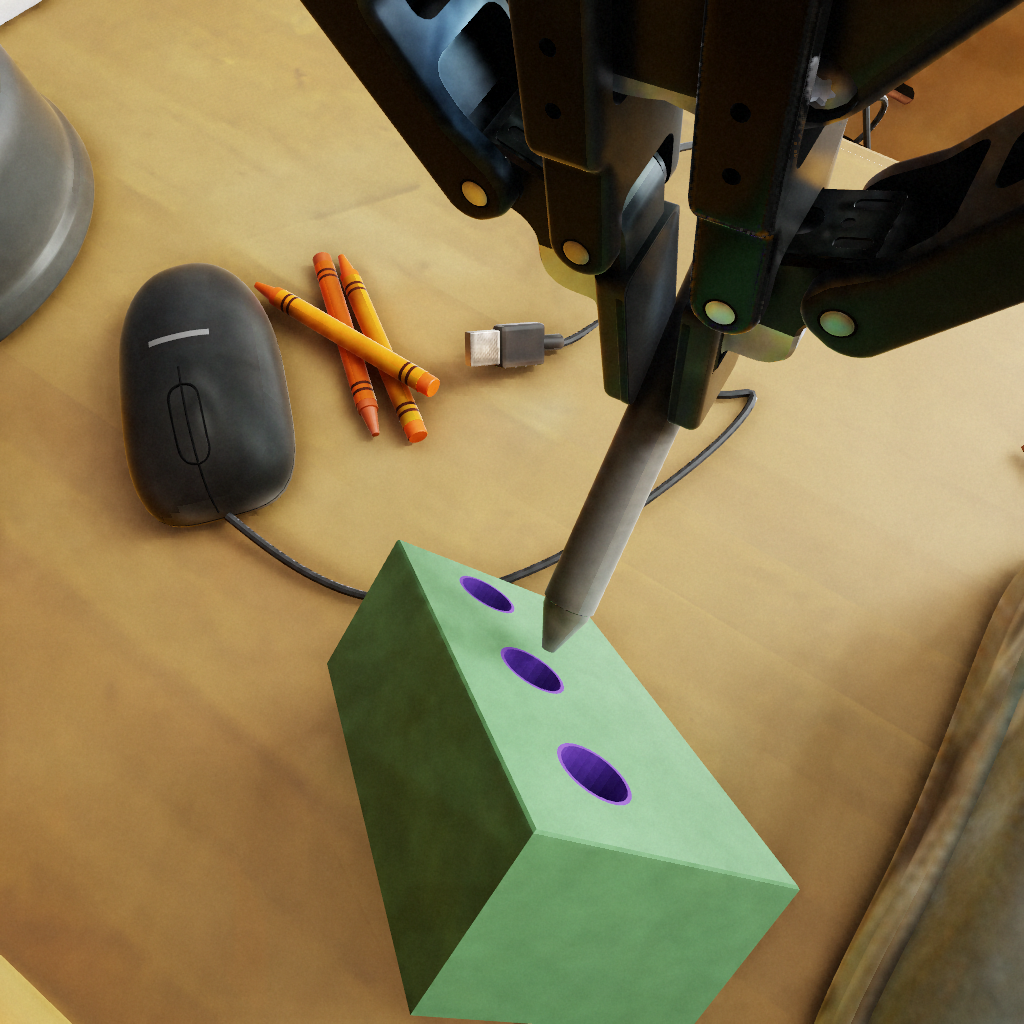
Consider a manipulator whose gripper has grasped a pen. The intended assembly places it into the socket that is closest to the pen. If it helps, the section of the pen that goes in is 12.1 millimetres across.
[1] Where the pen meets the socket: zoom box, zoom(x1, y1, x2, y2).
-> zoom(380, 460, 700, 780)
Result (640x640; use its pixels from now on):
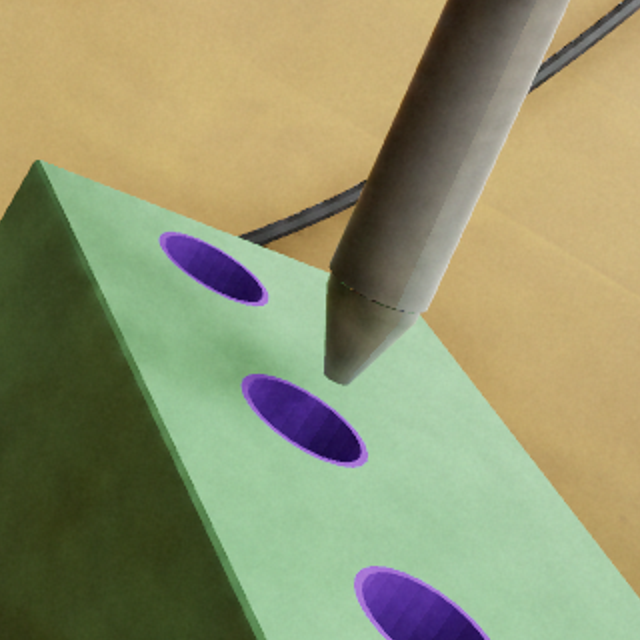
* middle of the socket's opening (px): (304, 419)
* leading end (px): (334, 382)
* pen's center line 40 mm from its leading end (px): (478, 64)
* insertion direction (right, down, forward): [-0.50, 0.84, 0.22]
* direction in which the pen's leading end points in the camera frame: [-0.39, 0.90, 0.19]
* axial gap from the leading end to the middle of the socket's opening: 5.6 mm
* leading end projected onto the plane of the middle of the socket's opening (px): (309, 421)
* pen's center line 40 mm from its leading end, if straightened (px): (523, 88)
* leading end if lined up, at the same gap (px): (329, 380)
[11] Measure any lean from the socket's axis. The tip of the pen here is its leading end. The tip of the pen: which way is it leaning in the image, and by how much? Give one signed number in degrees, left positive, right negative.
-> -8°
